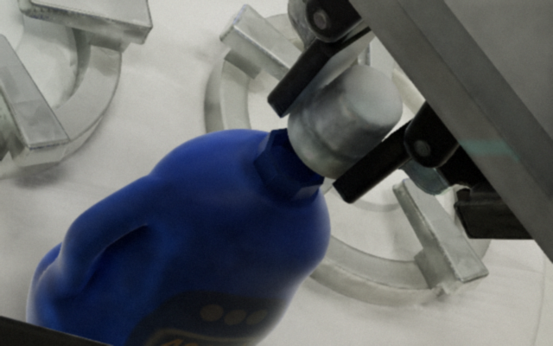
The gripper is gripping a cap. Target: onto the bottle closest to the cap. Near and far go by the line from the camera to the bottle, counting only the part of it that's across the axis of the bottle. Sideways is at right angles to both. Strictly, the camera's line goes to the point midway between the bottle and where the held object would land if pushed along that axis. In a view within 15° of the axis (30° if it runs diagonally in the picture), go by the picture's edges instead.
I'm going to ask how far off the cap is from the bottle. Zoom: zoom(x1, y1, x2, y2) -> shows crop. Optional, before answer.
zoom(210, 40, 410, 240)
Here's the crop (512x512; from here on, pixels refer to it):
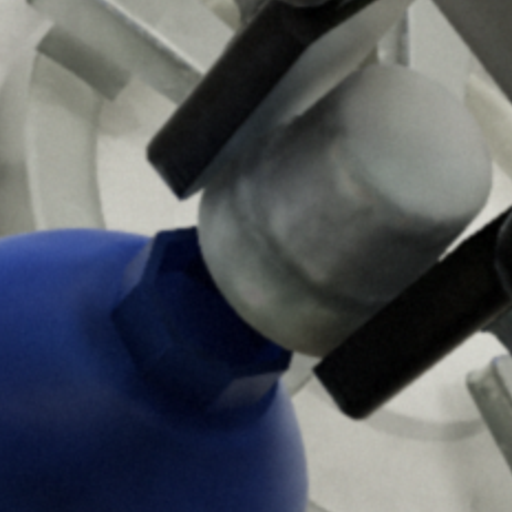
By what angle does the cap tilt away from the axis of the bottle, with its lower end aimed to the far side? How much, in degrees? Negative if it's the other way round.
+6
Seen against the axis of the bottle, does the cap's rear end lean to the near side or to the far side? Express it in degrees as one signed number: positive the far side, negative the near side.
-6
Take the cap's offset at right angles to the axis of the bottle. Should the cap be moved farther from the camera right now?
No
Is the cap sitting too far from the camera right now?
Yes
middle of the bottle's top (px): (223, 299)
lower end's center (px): (297, 256)
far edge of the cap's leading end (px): (355, 195)
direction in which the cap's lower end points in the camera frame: [-0.47, 0.46, 0.75]
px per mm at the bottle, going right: 9.6
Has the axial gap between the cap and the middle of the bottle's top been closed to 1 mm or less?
no
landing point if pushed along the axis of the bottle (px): (269, 285)
